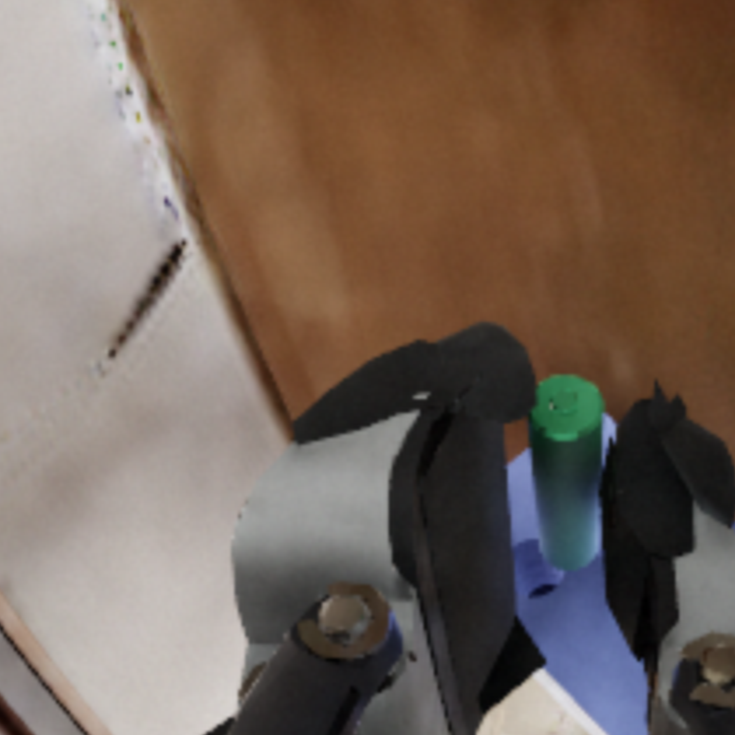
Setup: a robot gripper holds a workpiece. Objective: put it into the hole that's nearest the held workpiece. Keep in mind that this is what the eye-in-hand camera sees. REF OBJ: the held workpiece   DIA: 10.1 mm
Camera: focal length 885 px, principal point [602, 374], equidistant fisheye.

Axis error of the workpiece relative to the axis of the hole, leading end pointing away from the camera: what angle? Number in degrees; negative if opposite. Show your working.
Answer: If it were straight, the workpiece would be seen about 21° from end-on
It's seen about 24° from end-on
Its rear end leans 24 - 21 = 3° away from the camera, so its leading end points toward the camera
Final answer: -3

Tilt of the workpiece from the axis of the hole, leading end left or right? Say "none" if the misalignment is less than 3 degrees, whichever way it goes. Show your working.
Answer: Leading end at [568, 544]
30 mm back along its center line: [566, 458]
If it were straight, that would be at [551, 471]
The difference has a component of 17.8 px right
At about 7.05 px/mm, that's 17.8 / 7.05 = 2.5 mm
Its rear end leans asin(2.5 / 30) = 5° that way, so its leading end points left
Final answer: left

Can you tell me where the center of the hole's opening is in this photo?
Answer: [533, 567]

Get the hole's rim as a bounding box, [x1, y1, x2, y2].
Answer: [503, 539, 564, 596]

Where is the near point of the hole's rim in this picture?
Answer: [541, 596]

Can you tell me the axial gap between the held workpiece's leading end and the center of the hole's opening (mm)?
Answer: 4.2

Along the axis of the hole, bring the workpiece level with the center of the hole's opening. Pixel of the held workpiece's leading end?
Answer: [570, 552]
